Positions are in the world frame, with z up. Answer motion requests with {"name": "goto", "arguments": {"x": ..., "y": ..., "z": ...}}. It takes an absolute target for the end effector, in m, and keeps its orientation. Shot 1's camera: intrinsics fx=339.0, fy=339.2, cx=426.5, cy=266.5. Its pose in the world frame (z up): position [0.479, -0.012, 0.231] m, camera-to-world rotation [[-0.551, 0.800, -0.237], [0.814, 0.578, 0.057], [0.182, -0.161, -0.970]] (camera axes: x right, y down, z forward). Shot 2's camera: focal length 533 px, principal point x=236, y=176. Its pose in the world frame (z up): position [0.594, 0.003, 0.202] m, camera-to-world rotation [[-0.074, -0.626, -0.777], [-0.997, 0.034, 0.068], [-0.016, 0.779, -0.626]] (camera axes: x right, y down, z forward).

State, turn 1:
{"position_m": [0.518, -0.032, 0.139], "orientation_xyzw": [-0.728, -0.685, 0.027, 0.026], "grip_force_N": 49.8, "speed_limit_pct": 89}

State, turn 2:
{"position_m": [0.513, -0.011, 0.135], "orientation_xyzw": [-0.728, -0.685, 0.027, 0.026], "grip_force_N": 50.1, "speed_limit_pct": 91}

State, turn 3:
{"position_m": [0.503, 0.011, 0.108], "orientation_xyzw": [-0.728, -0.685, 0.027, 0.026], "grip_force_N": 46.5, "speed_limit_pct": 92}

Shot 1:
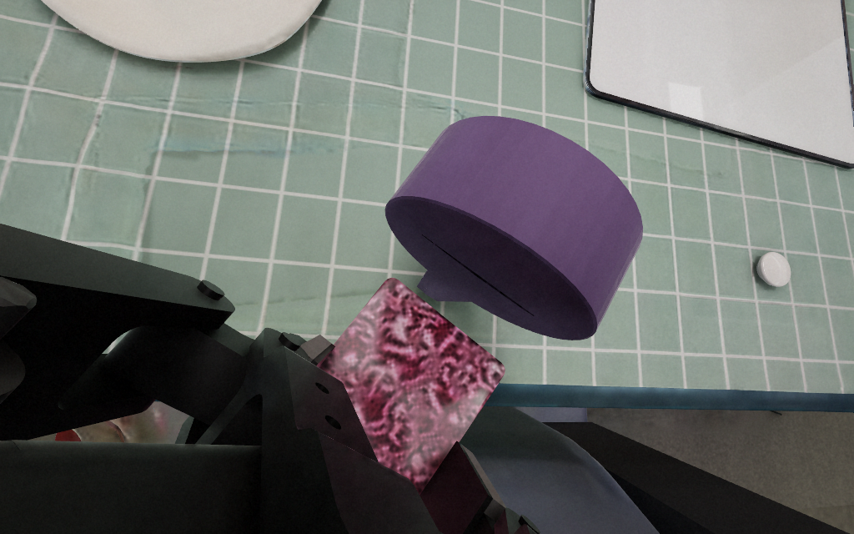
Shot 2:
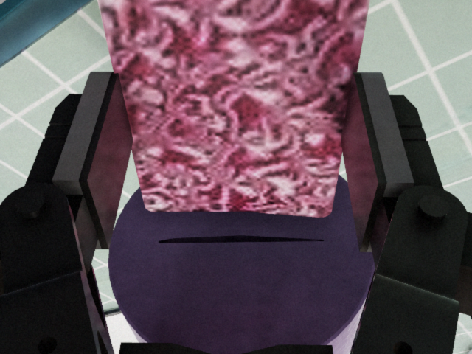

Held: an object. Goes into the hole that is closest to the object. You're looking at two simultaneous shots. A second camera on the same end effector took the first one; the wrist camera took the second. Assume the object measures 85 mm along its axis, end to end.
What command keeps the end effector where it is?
{"name": "goto", "arguments": {"x": 0.503, "y": 0.011, "z": 0.108}}
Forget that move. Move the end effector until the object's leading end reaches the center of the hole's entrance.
{"name": "goto", "arguments": {"x": 0.481, "y": 0.012, "z": 0.103}}
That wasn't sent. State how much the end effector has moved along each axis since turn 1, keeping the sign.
[-0.015, 0.043, -0.031]
